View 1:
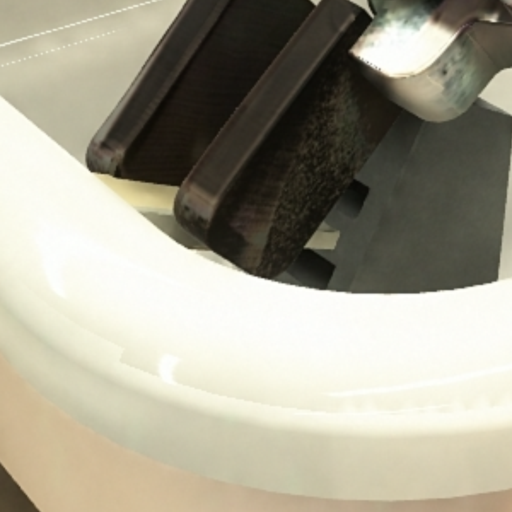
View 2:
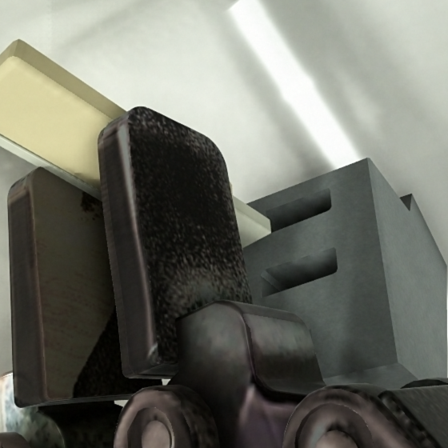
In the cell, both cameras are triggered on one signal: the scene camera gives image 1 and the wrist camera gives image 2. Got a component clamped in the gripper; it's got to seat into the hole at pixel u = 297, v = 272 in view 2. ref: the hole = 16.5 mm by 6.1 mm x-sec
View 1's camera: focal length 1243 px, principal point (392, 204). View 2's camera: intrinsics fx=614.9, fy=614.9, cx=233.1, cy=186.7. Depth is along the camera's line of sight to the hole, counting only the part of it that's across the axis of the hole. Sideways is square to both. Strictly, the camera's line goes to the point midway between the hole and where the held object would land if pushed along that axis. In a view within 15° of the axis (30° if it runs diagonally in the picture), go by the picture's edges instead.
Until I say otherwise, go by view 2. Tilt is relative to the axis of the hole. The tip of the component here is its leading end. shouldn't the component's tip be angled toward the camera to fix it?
no
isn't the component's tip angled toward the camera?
yes
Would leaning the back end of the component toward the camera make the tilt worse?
No
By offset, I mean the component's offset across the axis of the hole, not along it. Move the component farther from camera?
No
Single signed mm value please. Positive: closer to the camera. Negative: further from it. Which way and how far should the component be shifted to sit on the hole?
8.2
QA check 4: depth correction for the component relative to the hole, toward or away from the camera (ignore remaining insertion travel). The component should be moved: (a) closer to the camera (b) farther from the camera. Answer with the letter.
a
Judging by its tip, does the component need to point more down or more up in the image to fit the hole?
down
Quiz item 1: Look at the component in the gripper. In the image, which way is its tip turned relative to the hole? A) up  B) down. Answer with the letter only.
A
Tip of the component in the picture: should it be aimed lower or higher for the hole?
lower
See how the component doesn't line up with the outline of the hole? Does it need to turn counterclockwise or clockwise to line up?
clockwise
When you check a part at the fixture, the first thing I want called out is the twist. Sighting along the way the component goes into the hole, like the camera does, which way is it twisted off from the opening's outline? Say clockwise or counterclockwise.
counterclockwise
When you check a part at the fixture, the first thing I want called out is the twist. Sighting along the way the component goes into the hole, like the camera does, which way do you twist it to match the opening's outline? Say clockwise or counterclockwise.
clockwise
